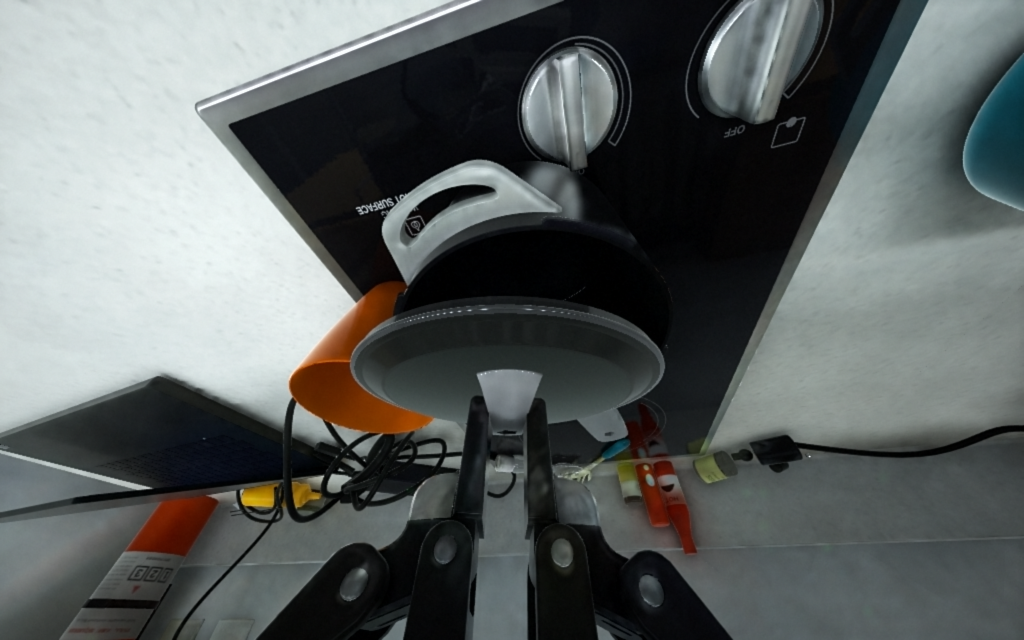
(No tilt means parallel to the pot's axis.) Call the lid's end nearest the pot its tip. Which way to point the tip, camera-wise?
Away from the camera.
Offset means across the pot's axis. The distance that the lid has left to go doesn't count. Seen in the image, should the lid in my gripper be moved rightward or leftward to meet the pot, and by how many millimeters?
Rightward, 10.7 mm
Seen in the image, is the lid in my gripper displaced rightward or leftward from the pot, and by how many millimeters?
Leftward, 10.7 mm
